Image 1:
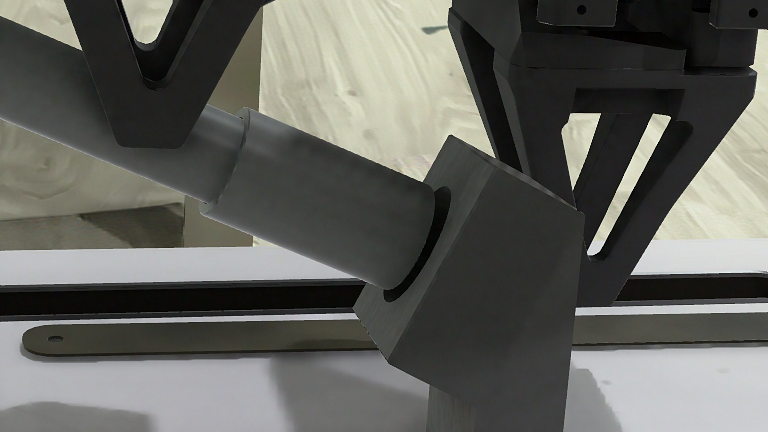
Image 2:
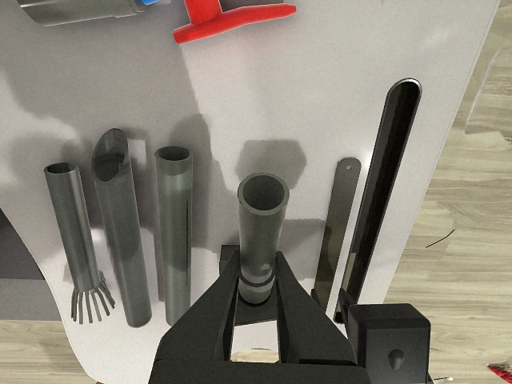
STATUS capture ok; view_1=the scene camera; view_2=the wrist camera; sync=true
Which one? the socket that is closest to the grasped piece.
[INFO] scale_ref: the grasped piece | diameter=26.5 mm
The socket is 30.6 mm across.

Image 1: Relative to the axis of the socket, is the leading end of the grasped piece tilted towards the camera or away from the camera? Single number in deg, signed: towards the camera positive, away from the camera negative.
-4.4
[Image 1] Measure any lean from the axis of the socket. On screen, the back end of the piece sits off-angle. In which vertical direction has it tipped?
Down
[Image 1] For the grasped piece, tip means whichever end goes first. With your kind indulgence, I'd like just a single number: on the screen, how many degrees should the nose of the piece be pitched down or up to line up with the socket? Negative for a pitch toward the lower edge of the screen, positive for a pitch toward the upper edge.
-4.9°
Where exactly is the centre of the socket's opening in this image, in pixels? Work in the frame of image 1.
[416, 244]
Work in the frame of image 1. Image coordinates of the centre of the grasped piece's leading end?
[407, 237]
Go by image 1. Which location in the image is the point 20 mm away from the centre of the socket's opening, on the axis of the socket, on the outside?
[343, 205]
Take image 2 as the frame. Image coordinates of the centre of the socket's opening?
[254, 286]
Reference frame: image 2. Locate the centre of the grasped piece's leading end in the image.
[254, 286]
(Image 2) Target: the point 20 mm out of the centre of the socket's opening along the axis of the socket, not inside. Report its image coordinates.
[257, 281]
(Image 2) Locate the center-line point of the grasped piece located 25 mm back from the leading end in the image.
[255, 277]
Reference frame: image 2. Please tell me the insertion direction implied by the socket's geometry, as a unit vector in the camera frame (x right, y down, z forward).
[-0.12, 0.50, 0.86]
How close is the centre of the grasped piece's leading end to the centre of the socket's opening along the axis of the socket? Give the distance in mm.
2.6 mm
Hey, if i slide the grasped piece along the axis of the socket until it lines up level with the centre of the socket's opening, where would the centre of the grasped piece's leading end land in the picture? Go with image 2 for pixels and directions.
[254, 287]
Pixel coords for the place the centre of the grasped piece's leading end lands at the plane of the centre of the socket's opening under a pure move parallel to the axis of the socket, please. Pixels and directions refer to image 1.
[417, 242]
